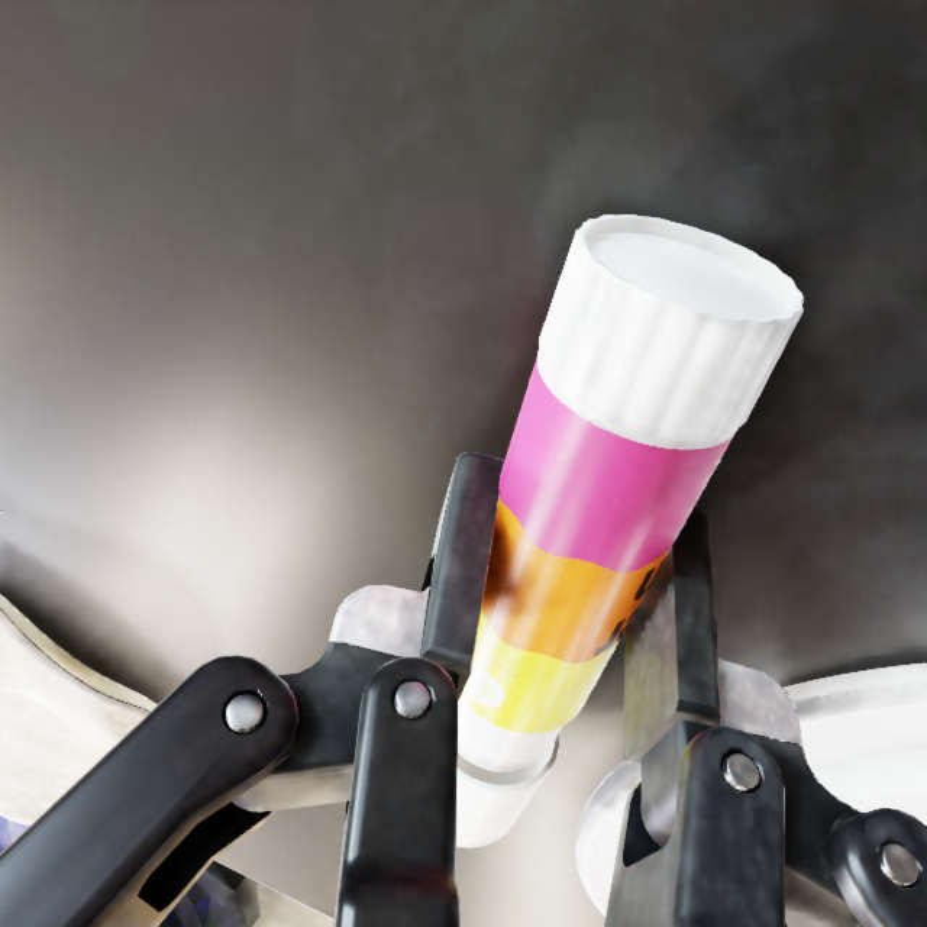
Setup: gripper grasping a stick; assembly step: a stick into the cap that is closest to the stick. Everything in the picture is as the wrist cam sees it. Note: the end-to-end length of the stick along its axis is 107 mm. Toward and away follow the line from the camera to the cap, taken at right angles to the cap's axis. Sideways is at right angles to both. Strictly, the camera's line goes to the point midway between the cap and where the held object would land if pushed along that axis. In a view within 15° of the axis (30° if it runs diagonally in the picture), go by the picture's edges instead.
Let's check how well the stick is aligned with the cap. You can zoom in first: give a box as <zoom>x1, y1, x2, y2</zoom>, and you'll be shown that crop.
<zoom>230, 380, 720, 870</zoom>
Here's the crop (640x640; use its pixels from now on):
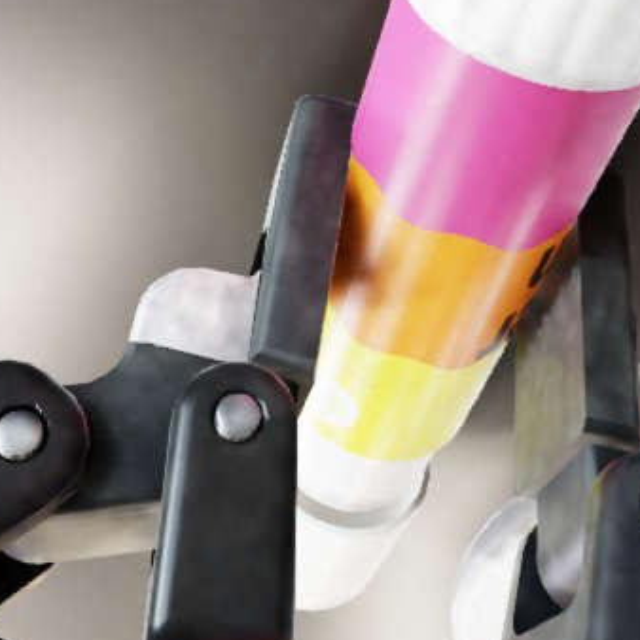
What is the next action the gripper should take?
It's lined up and straight, so guide it straight in.
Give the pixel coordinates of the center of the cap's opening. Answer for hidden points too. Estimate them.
(344,445)
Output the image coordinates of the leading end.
(345,443)
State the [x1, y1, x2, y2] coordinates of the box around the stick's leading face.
[275, 381, 414, 513]
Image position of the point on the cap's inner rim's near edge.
(310,516)
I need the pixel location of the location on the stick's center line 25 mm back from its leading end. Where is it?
(383,355)
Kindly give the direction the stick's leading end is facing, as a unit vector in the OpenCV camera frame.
[-0.20, 0.76, 0.62]
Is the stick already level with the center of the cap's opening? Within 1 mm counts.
Yes
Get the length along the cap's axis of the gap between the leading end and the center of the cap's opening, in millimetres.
0.6
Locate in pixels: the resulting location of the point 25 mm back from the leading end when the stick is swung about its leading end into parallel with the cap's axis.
(387,357)
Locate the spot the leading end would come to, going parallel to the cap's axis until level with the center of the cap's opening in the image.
(344,445)
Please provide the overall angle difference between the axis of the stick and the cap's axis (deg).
2
